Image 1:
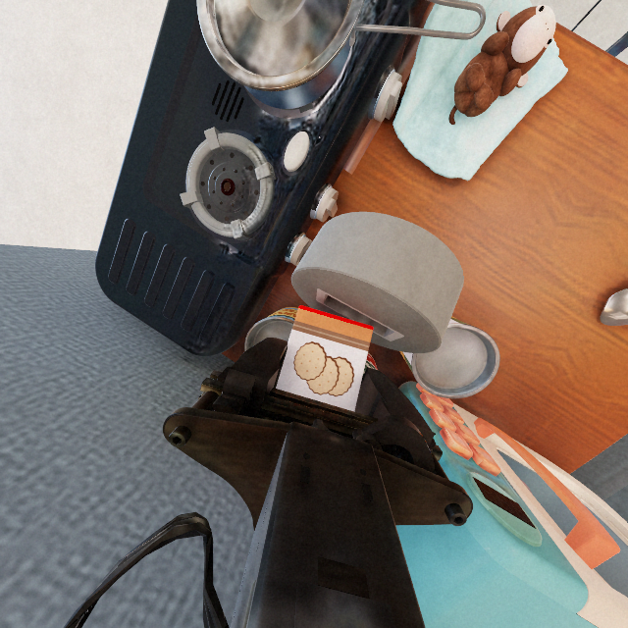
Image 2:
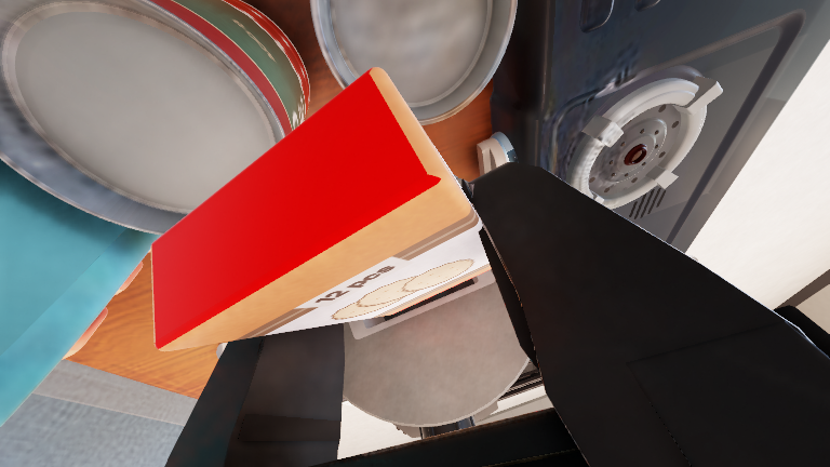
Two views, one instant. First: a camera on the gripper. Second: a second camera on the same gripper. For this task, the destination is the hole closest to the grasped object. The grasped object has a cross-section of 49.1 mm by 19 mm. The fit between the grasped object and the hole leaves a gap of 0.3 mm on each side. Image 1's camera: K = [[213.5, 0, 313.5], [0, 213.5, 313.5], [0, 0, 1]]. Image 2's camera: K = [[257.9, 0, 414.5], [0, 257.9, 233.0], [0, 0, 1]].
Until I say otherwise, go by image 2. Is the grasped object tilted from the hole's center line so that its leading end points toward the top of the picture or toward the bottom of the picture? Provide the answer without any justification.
up
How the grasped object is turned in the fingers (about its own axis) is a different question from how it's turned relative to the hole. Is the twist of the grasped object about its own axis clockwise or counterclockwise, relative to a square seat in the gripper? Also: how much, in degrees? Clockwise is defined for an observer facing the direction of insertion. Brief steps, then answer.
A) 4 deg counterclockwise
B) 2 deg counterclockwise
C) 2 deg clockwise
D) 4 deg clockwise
Across its leading end, its midline runs from [425, 244] to [445, 291]
Square in the fingers, that would run from [426, 244] to [444, 291]
So it's rolled about 2° counterclockwise
Answer: B
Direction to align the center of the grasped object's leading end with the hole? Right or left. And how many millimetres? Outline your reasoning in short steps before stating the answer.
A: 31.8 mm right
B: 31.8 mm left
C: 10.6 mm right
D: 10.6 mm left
Leading end at [435, 267], hole at [411, 283]
Gap along the axis ≈ 7.6 mm
Pushed straight in, it lands at [437, 269]
Its miss has a component of 25.9 px right
Scale that way ≈ 2.45 px/mm
Offset = 25.9 / 2.45 = 10.6 mm
Answer: D
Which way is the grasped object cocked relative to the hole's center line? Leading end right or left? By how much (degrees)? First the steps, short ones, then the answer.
Leading end at [435, 267]
50 mm back along its center line: [353, 245]
If it were straight, that would be at [404, 229]
The difference has a component of 53.4 px left
At about 4.86 px/mm, that's 53.4 / 4.86 = 11.0 mm
Its back end leans asin(11.0 / 50) = 13° that way, so its leading end points right
Answer: right, 13 deg
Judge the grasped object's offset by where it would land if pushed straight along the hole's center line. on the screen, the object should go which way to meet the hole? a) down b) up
a
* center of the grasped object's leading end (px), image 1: [335, 318]
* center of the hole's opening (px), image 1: [356, 316]
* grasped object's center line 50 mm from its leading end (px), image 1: [314, 395]
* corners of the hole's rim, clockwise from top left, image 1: [325, 293], [396, 332], [383, 336], [321, 302]
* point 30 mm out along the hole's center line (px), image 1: [335, 357]
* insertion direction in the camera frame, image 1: [0.48, -0.84, 0.24]
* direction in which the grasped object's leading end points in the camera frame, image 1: [0.28, -0.94, 0.21]
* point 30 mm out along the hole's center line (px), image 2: [390, 274]
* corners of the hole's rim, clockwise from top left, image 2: [349, 284], [457, 237], [479, 281], [363, 330]
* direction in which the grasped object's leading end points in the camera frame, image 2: [0.40, 0.20, 0.89]
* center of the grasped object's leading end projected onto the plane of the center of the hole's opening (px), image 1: [340, 308]
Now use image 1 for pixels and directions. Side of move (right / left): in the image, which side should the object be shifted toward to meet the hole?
Right
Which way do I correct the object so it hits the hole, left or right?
right
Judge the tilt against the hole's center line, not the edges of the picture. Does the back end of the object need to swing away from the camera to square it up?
No
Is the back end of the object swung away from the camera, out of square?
Yes
